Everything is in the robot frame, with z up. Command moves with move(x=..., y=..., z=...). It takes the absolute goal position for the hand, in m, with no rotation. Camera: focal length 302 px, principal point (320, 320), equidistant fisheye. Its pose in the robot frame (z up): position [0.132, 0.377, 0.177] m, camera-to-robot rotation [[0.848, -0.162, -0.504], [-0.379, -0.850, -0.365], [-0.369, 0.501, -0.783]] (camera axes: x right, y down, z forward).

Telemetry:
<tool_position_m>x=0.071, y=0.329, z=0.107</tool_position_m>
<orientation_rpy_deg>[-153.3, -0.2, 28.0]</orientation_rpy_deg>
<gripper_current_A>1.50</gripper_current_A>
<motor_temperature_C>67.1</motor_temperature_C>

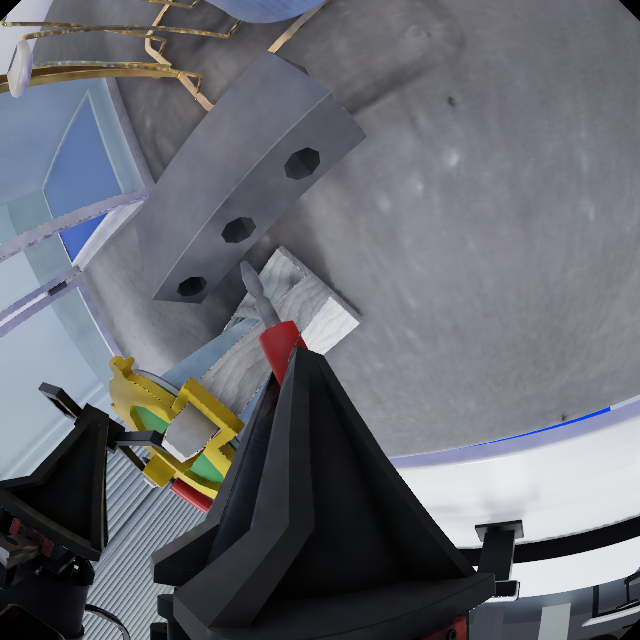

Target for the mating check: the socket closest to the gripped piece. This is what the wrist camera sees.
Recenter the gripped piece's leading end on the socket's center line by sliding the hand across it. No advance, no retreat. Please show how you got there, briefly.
Now at x=0.071, y=0.329, z=0.107
Move by x=0.002, y=-0.002, z=-0.004
x: 0.071 + 0.002 = 0.073
y: 0.329 - 0.002 = 0.327
z: 0.107 - 0.004 = 0.103
=> move(x=0.073, y=0.327, z=0.103)
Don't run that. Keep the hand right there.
move(x=0.071, y=0.329, z=0.107)
